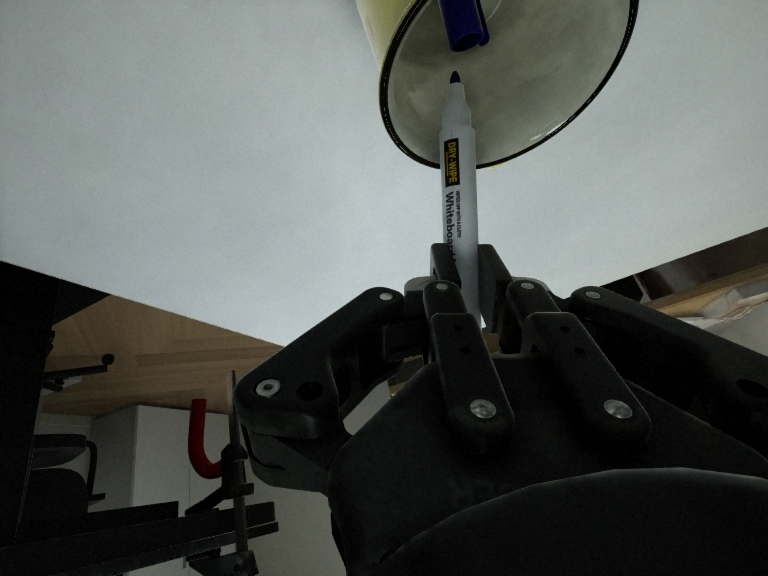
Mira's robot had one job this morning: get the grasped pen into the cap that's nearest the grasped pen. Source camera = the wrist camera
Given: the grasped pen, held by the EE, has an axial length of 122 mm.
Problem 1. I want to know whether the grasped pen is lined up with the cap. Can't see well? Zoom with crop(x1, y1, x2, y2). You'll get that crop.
crop(360, 20, 500, 160)
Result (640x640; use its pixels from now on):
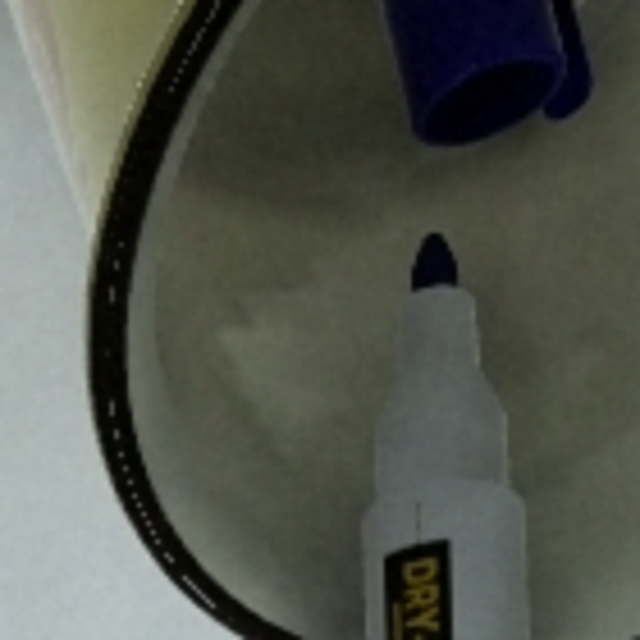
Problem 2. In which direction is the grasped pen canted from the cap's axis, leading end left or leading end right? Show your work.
Leading end at (433, 234)
30 mm back along its center line: (443, 532)
If it were straight, that would be at (511, 539)
The difference has a component of 61.6 px left
At about 10.85 px/mm, that's 61.6 / 10.85 = 5.7 mm
Its back end leans asin(5.7 / 30) = 11° that way, so its leading end points right
Answer: Right
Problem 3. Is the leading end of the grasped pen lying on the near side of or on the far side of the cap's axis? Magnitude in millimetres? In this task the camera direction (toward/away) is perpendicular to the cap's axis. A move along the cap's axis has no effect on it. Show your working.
Leading end at (433, 234), cap at (488, 102)
Gap along the axis ≈ 13.3 mm
Pushed straight in, it lands at (398, 97)
Its miss has a component of 41.0 px to the near side
Scale that way ≈ 4.78 px/mm
Offset = 41.0 / 4.78 = 8.6 mm
Answer: 8.6 mm to the near side
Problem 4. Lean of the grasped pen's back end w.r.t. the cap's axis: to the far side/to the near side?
Near side
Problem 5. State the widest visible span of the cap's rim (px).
143
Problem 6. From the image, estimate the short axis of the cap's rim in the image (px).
60
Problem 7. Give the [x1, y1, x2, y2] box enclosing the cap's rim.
[423, 60, 555, 141]
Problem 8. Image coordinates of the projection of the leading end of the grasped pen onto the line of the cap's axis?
(522, 234)
